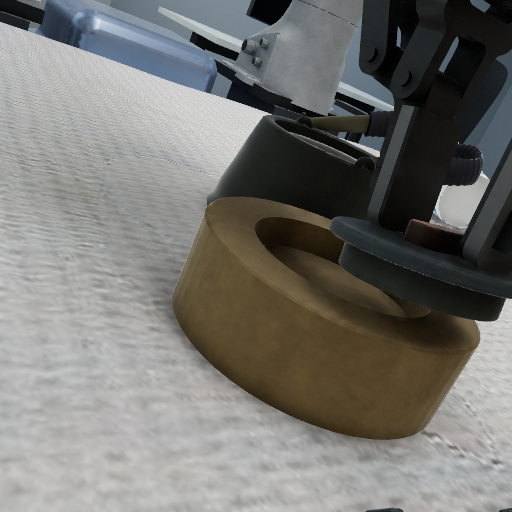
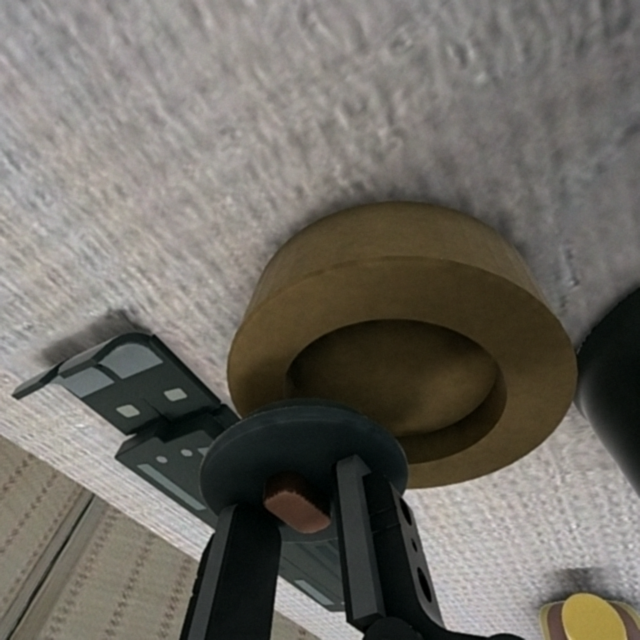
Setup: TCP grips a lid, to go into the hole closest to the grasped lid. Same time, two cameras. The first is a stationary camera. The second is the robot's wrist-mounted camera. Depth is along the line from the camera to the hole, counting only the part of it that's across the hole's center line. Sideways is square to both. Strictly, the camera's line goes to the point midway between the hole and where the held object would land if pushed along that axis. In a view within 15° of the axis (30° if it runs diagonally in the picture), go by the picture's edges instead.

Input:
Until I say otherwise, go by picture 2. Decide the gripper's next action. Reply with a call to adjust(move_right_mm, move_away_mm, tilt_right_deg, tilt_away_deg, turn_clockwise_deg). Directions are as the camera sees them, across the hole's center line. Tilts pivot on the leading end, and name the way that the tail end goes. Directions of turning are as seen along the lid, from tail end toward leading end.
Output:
adjust(25.4, -16.5, -9, 5, 0)
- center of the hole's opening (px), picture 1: (343,262)
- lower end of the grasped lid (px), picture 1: (415,288)
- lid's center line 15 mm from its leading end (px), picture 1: (433,241)
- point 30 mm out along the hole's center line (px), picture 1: (382,184)
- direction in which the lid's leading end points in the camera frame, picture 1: [-0.29, 0.93, 0.20]
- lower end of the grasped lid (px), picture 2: (304,453)
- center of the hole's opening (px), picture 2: (390,404)
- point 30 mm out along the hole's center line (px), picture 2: (393,500)
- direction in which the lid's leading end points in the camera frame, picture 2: [-0.05, -0.55, 0.83]
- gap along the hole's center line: 8.9 mm
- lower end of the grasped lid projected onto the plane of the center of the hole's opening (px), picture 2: (308,429)
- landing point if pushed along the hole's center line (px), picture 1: (401,312)
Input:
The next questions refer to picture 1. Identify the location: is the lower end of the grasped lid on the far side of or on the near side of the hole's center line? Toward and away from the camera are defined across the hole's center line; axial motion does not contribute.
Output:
near side
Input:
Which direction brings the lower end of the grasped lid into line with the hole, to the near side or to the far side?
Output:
far side
